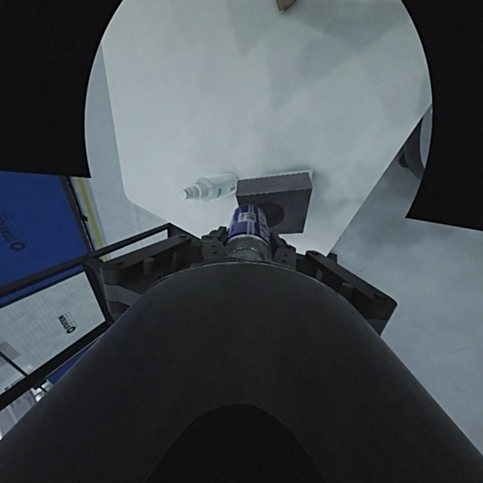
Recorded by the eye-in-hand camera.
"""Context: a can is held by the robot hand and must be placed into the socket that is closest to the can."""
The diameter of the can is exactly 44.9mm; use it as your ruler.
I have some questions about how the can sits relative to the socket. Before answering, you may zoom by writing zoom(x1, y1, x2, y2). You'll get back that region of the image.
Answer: zoom(160, 160, 320, 320)
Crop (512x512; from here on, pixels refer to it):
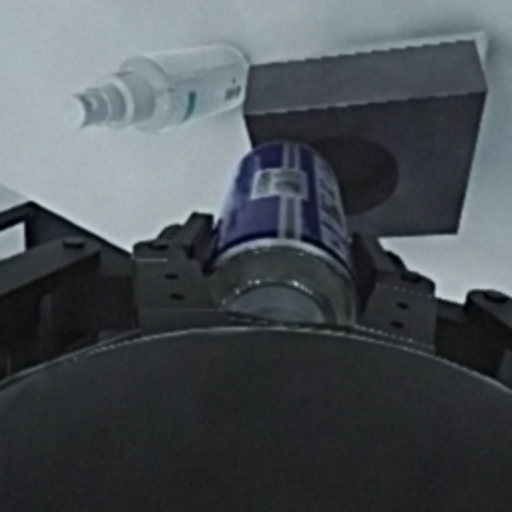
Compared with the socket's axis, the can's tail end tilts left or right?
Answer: right
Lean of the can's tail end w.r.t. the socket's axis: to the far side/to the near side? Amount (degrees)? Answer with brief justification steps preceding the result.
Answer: If it were straight, the can would be seen about 48° from end-on
It's seen about 21° from end-on
Its tail end leans 48 - 21 = 27° to the near side, so its leading end points to the far side
Answer: near side, 27 degrees
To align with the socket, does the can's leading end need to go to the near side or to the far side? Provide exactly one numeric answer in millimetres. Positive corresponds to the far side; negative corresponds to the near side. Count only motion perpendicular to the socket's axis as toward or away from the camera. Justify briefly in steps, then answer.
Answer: Leading end at (282, 192), socket at (340, 179)
Gap along the axis ≈ 13.0 mm
Pushed straight in, it lands at (284, 170)
Its miss has a component of 9.5 px to the near side
Scale that way ≈ 1.63 px/mm
Offset = 9.5 / 1.63 = 5.8 mm
Answer: 5.8
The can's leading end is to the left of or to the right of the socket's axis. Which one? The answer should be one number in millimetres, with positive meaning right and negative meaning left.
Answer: -24.1
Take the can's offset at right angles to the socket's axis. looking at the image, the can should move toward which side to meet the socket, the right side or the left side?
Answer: the right side
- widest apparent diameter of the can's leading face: 107 px
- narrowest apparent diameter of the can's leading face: 100 px
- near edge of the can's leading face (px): (281, 139)
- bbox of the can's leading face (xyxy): [229, 139, 336, 240]
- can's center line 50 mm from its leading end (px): (279, 248)
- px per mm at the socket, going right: 2.3
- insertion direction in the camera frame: [0.07, -0.83, 0.56]
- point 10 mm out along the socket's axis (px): (340, 197)
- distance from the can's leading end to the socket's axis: 24.8 mm
